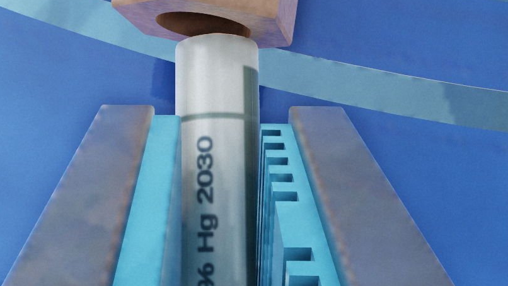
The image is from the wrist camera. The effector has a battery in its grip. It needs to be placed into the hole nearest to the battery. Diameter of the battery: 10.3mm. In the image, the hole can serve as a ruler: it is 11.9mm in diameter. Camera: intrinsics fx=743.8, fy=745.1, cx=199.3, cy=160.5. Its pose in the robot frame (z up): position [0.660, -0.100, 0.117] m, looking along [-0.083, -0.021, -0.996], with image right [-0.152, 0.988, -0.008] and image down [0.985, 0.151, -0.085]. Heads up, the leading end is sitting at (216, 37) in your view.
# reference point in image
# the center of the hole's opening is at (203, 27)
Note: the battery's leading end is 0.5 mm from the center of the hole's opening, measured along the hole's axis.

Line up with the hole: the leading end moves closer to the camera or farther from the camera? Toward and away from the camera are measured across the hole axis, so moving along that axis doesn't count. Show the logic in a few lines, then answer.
Leading end at (216, 37), hole at (203, 27)
Gap along the axis ≈ 0.5 mm
Pushed straight in, it lands at (217, 33)
Its miss has a component of 3.7 px farther from the camera
Scale that way ≈ 2.09 px/mm
Offset = 3.7 / 2.09 = 1.8 mm
=> Closer
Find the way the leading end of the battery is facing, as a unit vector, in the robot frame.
[-0.98, -0.16, -0.07]
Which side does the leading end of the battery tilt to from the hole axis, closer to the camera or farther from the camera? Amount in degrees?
4° farther
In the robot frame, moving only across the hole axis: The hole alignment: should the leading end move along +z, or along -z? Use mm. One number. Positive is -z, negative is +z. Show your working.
Move right ≈ -1.8 mm, along [0.00, 1.00, -0.03]
Move farther from the camera ≈ -1.8 mm, along [0.00, -0.03, -1.00]
z: -1.8 × -0.03 + -1.8 × -1.0 = 1.9 mm
=> -1.9
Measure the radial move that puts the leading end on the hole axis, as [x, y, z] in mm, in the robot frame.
[0.0, -1.7, 1.8]
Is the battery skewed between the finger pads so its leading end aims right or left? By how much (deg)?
1° left
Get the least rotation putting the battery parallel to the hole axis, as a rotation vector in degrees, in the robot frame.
[0, 4, -9]
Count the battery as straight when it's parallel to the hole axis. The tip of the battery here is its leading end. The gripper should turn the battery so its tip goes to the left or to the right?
So the tip goes to the right.
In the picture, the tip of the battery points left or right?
left
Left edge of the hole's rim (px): (155, 19)
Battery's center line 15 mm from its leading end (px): (217, 156)
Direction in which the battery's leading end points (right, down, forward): [-0.01, -0.99, 0.15]
